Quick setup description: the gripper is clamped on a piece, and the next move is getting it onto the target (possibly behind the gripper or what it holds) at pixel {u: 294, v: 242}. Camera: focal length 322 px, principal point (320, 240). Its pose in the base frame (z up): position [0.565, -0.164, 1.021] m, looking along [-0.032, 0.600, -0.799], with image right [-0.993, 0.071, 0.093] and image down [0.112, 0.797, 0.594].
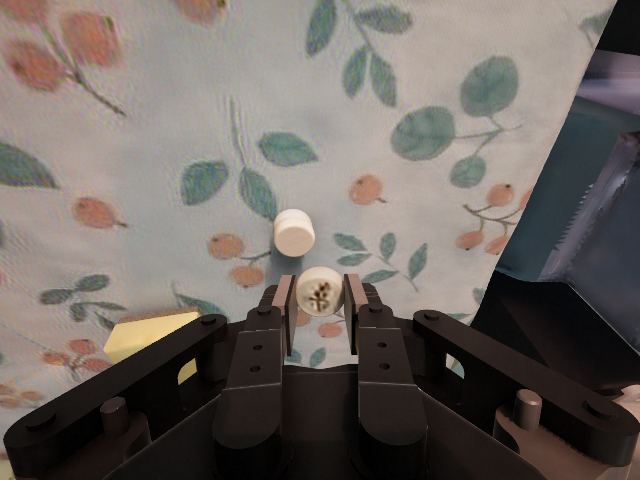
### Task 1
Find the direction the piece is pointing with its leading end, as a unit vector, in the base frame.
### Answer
[-0.08, 0.21, -0.97]
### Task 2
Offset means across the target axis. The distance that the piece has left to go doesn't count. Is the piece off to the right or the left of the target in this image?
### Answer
The right
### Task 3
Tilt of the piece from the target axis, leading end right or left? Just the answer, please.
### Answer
Right
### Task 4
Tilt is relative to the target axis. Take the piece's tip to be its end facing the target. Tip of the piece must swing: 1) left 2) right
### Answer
1
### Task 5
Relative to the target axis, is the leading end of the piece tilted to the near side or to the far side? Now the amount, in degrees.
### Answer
Far side, 12 degrees
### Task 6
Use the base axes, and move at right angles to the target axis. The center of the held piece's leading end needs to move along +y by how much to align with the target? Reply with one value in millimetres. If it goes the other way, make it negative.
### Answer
-1.0
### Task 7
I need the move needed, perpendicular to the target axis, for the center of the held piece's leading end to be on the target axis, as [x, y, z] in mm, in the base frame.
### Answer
[11.9, -1.0, 0.0]
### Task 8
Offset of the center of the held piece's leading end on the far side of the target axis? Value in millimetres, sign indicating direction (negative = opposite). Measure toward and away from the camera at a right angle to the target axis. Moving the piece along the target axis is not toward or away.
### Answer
0.7
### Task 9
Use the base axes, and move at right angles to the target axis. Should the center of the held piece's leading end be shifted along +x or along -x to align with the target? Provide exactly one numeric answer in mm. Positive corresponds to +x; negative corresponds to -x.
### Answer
11.9
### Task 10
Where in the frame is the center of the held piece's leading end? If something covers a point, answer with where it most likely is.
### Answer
(320, 286)
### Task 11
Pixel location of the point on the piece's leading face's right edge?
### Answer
(344, 285)
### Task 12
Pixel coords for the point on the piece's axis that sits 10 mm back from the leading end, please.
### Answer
(320, 297)
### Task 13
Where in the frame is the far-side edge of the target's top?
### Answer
(296, 257)
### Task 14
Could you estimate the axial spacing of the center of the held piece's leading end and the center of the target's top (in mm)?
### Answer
37.8 mm
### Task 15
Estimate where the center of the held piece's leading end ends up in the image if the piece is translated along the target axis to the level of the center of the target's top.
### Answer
(314, 241)
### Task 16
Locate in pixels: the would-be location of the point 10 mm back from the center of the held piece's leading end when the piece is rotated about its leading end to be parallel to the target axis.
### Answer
(322, 301)
